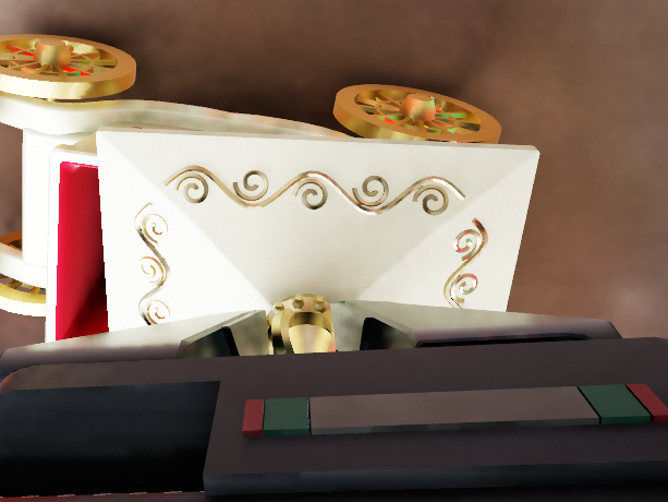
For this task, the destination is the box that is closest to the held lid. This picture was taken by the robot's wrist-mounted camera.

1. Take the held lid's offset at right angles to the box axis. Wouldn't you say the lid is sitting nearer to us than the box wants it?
Yes
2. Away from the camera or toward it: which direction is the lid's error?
Toward the camera.
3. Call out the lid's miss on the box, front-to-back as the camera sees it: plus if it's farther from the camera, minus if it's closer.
-14.8 mm
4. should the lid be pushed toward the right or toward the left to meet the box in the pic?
toward the left
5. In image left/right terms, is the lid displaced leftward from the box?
No
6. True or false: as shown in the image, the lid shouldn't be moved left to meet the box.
False
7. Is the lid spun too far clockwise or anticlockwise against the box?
anticlockwise
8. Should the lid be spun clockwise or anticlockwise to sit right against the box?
clockwise
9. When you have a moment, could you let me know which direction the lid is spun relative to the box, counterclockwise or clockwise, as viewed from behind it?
Counterclockwise
